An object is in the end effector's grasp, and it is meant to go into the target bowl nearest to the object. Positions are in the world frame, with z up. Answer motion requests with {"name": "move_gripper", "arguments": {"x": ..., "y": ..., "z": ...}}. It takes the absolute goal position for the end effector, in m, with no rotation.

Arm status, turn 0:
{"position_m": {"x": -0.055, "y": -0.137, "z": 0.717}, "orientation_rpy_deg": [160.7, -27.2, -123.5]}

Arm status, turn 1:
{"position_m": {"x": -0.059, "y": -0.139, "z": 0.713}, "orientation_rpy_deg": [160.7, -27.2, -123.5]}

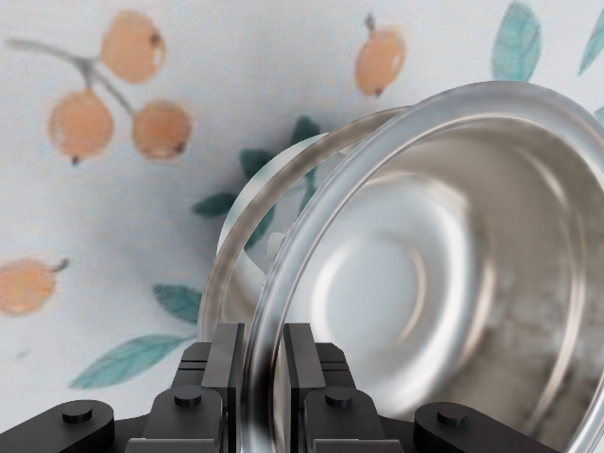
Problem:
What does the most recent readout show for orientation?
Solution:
[160.7, -27.2, -123.5]
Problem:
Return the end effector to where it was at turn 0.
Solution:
{"name": "move_gripper", "arguments": {"x": -0.055, "y": -0.137, "z": 0.717}}
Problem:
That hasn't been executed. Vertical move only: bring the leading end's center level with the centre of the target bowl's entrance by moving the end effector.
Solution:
{"name": "move_gripper", "arguments": {"x": -0.059, "y": -0.139, "z": 0.694}}
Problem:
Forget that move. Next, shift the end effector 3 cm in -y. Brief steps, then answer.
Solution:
Now at {"x": -0.059, "y": -0.139, "z": 0.713}
Move by {"x": 0.000, "y": -0.030, "z": 0.000}
x: -0.059 + 0.000 = -0.059
y: -0.139 - 0.030 = -0.169
z: 0.713 + 0.000 = 0.713
Answer: {"name": "move_gripper", "arguments": {"x": -0.059, "y": -0.169, "z": 0.713}}
